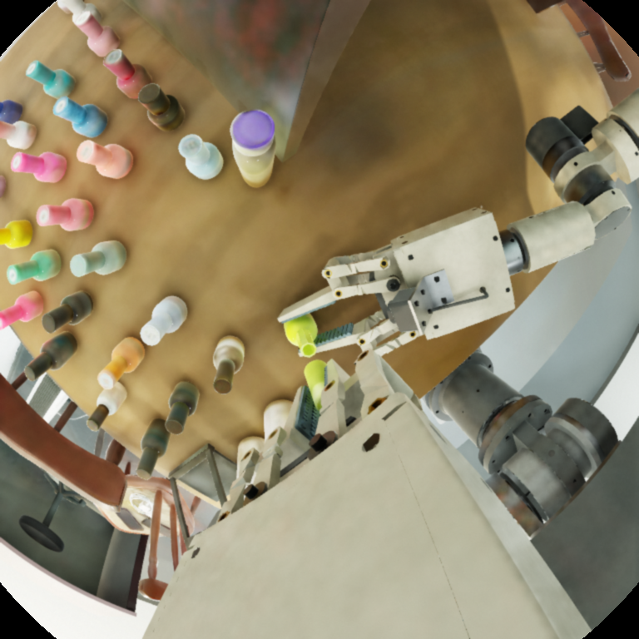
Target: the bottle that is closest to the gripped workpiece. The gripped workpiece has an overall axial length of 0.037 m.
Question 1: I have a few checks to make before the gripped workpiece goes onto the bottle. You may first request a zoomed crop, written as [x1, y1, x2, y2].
[270, 300, 370, 400]
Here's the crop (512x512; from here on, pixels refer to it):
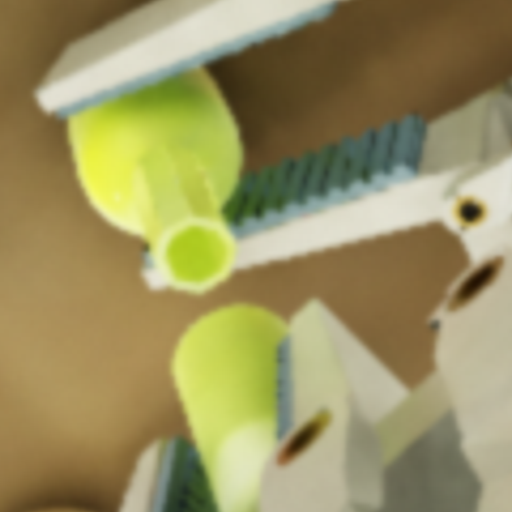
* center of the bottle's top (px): [196, 255]
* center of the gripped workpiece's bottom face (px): [234, 357]
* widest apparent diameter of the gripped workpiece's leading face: 126 px
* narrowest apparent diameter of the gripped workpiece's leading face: 104 px
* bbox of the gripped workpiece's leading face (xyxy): [172, 302, 295, 410]
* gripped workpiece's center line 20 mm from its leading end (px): [270, 442]
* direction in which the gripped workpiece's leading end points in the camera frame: [-0.23, -0.36, 0.90]
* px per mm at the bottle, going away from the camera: 5.9
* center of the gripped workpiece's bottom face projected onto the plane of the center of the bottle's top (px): [195, 253]
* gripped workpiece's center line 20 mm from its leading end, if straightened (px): [264, 436]
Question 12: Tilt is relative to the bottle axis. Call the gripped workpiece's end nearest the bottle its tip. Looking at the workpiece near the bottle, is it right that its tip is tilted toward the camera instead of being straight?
Yes
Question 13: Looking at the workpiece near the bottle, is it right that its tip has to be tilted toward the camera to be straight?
No
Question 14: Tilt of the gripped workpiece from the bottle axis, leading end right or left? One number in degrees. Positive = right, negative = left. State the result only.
-1
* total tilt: 4°
